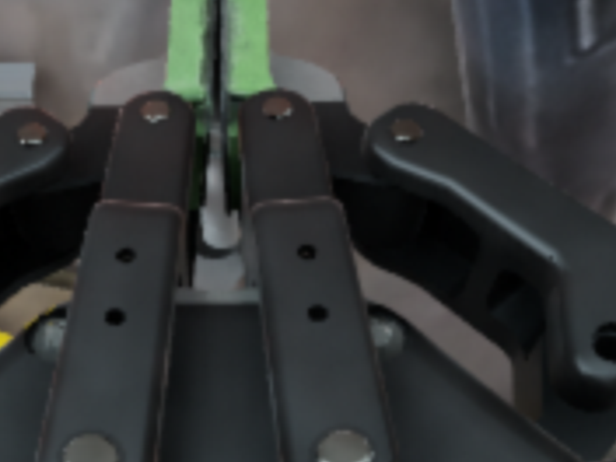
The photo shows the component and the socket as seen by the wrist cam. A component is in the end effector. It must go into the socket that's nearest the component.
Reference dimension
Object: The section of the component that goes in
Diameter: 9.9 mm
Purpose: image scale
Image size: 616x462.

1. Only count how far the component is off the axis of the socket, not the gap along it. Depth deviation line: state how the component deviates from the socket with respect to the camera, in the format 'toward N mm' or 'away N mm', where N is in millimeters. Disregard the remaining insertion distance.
toward 2.4 mm

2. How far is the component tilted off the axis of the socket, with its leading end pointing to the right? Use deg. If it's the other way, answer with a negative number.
+3

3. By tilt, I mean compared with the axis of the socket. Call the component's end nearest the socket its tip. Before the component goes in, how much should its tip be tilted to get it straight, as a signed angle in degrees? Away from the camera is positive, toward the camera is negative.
-7°

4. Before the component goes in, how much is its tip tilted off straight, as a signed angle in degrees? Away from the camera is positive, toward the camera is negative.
+7°

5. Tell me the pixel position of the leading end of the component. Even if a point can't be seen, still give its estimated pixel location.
(221, 237)

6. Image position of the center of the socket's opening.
(214, 240)

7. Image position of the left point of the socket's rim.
(188, 239)

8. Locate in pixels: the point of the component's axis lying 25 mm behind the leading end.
(220, 177)

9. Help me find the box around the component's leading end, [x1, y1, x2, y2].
[203, 224, 240, 251]

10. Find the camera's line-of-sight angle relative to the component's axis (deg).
37

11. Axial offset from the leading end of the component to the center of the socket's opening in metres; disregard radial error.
0.0039 m

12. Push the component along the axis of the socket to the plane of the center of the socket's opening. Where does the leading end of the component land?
(221, 247)

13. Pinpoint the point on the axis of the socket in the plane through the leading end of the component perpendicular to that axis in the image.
(214, 231)
